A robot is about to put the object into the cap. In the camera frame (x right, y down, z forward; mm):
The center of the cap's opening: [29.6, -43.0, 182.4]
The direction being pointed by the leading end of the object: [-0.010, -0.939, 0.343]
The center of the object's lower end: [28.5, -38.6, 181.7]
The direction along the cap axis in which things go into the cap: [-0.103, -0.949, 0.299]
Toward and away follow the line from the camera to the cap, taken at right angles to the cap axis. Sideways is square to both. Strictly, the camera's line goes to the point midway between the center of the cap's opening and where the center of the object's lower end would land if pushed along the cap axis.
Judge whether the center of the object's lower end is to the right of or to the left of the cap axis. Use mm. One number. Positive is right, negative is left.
-1.7

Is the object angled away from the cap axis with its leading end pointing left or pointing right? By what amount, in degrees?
right, 5°

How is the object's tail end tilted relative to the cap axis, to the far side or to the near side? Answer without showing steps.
near side
